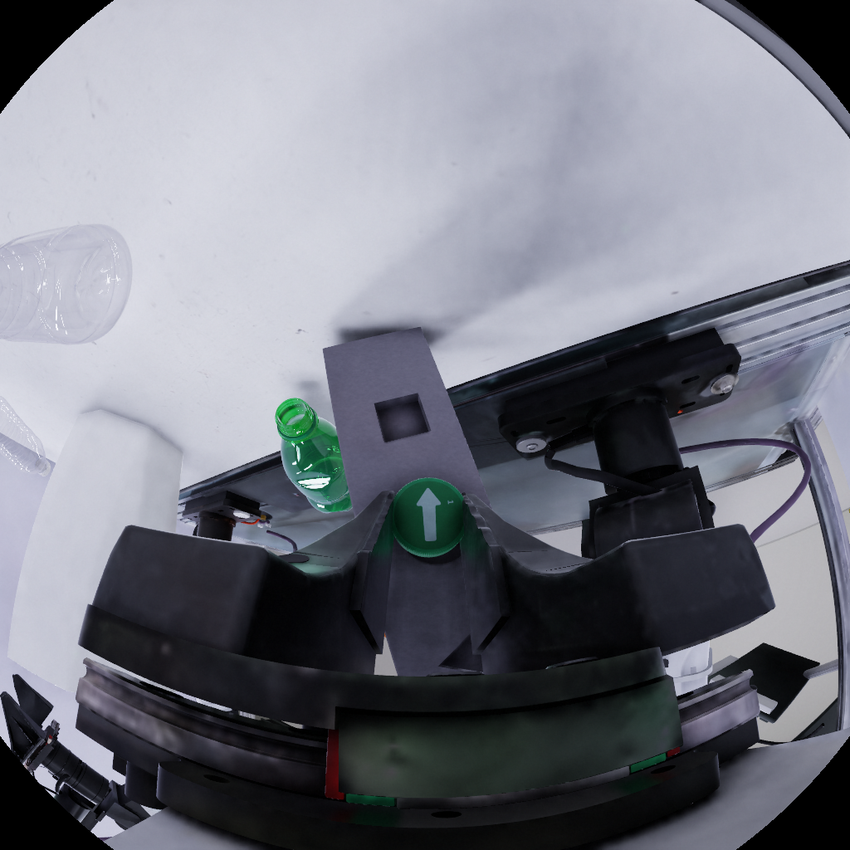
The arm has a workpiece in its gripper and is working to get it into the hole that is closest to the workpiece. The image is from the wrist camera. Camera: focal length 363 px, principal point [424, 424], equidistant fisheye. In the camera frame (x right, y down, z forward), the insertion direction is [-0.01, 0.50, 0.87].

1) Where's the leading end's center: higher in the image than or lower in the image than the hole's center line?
lower

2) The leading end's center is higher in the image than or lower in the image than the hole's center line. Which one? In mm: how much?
lower, 1 mm

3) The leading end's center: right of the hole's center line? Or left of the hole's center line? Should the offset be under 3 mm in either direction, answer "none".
left

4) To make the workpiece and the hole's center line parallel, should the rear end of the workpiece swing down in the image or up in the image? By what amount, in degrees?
up, 6°

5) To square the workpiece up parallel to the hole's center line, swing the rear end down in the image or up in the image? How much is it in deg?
up, 6°
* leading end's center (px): [428, 520]
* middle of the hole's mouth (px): [436, 527]
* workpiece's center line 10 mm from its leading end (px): [429, 516]
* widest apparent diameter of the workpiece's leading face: 75 px
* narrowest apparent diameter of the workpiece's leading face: 72 px
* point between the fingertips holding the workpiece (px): [428, 488]
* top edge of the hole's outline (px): [435, 491]
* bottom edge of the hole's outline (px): [436, 564]
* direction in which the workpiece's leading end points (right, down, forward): [-0.02, 0.41, 0.91]
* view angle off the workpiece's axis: 9°
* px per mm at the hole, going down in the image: 2.2
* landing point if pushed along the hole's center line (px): [427, 529]
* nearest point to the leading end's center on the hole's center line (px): [437, 517]
